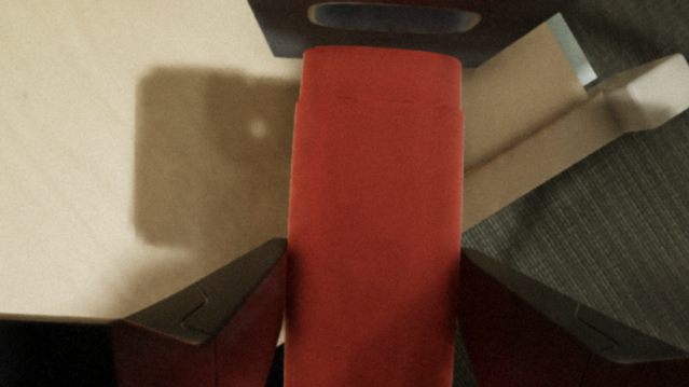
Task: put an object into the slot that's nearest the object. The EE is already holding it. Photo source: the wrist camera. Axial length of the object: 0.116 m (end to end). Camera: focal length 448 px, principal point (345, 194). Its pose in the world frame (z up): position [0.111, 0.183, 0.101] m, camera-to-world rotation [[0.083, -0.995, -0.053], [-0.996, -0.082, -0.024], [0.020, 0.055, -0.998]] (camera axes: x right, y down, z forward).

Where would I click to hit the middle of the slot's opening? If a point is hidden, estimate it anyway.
(393, 19)
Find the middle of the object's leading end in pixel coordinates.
(381, 64)
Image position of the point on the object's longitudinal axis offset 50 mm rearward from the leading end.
(372, 256)
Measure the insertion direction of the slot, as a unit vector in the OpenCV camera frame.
[0.04, -1.00, -0.05]
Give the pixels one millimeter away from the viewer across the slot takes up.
1.2
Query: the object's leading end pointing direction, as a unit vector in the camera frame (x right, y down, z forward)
[0.06, -0.98, 0.17]
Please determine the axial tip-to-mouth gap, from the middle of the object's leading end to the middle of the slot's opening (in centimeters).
1.36 cm
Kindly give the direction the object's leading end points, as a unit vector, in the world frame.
[0.97, 0.02, -0.22]
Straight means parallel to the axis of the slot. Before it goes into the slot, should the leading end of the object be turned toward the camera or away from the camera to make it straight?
toward
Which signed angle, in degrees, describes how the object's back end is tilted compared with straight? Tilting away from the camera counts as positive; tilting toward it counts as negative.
-13°
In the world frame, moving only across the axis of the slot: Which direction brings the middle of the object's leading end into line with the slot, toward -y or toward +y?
-y
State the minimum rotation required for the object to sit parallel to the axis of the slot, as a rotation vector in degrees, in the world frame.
[1, -13, 1]
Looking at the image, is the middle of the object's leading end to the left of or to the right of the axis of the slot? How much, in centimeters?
Left, 0.26 cm
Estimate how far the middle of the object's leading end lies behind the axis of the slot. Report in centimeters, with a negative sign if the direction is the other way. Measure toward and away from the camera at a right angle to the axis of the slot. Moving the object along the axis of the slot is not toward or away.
-0.61
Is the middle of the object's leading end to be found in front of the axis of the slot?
Yes
